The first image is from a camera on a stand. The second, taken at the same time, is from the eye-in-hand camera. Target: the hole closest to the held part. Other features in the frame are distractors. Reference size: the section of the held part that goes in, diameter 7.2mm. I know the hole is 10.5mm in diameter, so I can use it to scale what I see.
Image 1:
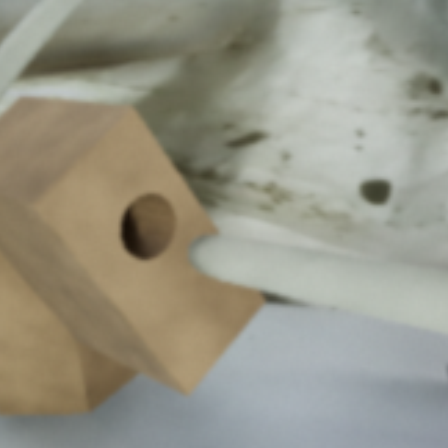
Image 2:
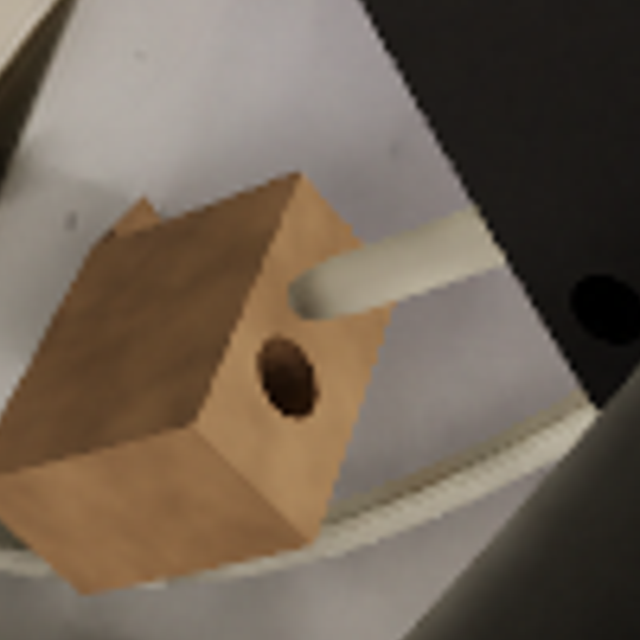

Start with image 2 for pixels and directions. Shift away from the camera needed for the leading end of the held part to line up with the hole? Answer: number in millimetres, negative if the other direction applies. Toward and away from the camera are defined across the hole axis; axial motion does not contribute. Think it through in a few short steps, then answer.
Image 2: leading end at (295, 301), hole at (288, 377)
Image 1: leading end at (196, 251), hole at (148, 226)
Let g be the gap along the axis, d the offset away from image 2's camera, and s the offset downward in image 2
s ≈ -8.3 mm
In image 2 it looks 3.9 mm out along the axis: 0.8 g + 0.6 d + 0.01 s = 3.9
In image 1 it looks 1.8 mm across the axis (down is positive): 0.92 d + 0.38 s = 1.8
Solving: g = 0.9 mm, d = 5.4 mm
Final answer: -5.4
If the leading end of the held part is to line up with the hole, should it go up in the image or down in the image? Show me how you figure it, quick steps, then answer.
Leading end at (295, 301), hole at (288, 377)
Gap along the axis ≈ 0.9 mm
Pushed straight in, it lands at (289, 303)
Its miss has a component of 69.9 px up in the image
Scale that way ≈ 8.43 px/mm
Offset = 69.9 / 8.43 = 8.3 mm
Final answer: down
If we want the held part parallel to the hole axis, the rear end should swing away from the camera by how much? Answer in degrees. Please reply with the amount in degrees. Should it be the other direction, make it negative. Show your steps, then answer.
If it were straight, the held part would be seen about 54° from end-on
It's seen about 51° from end-on
Its rear end leans 54 - 51 = 3° towards the camera, so its leading end points away from the camera
Final answer: 3
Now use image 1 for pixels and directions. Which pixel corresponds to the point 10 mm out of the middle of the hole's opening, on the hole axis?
(186, 237)
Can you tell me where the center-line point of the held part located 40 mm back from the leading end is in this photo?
(384, 289)
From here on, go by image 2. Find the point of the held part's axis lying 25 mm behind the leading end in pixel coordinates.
(460, 245)
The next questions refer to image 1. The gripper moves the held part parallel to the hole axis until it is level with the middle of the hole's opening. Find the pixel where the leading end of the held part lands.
(192, 250)
